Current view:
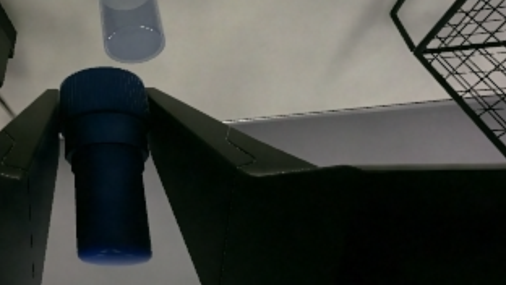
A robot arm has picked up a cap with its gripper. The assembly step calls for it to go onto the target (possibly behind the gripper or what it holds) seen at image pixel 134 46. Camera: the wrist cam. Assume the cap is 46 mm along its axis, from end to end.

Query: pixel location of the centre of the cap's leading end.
(101, 90)
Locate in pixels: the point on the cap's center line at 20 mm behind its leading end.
(106, 151)
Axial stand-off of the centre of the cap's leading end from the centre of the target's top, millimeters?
11.6 mm
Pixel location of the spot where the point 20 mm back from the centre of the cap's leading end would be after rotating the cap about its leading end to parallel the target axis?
(105, 151)
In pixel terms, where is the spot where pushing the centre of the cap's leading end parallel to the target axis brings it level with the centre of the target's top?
(99, 62)
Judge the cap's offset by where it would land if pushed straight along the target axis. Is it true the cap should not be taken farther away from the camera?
Yes
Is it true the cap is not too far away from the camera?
No
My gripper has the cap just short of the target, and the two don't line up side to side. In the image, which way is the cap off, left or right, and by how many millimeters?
Left, 12.3 mm
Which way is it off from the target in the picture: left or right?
Left
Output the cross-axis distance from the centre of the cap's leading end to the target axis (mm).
14.1
